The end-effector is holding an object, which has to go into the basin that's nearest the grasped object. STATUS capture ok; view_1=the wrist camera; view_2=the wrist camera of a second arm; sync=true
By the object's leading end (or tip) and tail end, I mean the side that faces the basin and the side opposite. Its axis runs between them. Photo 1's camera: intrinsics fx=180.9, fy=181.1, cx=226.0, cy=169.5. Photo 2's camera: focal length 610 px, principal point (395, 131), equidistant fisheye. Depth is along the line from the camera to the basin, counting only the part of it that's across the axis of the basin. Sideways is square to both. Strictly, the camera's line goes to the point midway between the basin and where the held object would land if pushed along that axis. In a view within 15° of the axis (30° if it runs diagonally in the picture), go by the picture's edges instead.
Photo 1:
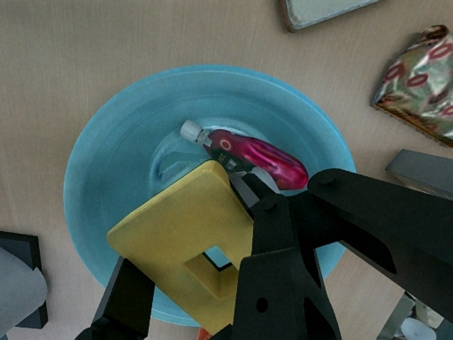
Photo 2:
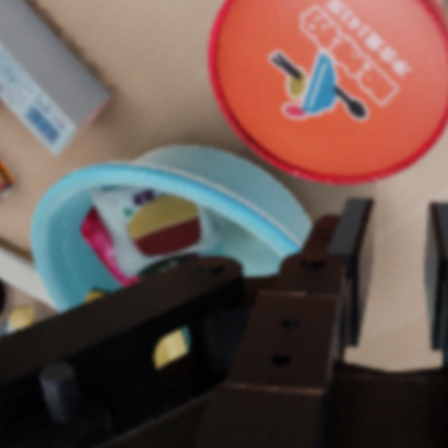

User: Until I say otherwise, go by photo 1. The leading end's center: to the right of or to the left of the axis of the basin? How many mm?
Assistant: right, 2.5 mm

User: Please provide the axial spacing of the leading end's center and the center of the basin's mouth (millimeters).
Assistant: 37.7 mm

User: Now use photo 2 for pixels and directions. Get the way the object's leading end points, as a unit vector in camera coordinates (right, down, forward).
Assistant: [0.13, -0.50, 0.86]

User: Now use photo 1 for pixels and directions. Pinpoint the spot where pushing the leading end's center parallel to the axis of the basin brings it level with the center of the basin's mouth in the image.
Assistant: (218, 212)

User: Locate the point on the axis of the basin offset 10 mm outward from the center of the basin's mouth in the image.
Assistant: (214, 229)

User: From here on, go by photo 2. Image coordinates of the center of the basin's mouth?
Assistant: (178, 303)

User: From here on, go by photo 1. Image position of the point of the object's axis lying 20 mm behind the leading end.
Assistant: (216, 266)

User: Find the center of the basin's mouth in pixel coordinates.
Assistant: (214, 222)

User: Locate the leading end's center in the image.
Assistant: (217, 242)

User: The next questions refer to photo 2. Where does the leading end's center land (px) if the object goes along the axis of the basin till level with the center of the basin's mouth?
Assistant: (169, 307)

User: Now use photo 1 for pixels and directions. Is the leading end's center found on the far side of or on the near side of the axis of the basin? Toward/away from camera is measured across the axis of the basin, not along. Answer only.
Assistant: near side

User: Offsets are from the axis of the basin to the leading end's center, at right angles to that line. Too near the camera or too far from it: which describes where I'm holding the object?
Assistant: Too near the camera.

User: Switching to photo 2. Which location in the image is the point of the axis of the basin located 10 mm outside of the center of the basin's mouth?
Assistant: (173, 313)

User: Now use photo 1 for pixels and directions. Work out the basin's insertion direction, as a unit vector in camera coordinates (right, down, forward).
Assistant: [-0.03, -0.31, 0.95]

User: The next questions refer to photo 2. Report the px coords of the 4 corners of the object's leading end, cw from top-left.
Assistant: (88, 285), (178, 306), (205, 398), (125, 377)

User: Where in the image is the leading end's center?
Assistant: (149, 346)

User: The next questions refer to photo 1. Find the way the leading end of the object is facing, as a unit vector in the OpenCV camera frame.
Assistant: [-0.03, -0.32, 0.95]

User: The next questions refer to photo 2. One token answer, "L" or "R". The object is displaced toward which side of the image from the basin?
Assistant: L

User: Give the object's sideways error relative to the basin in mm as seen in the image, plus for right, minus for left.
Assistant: -3.9 mm
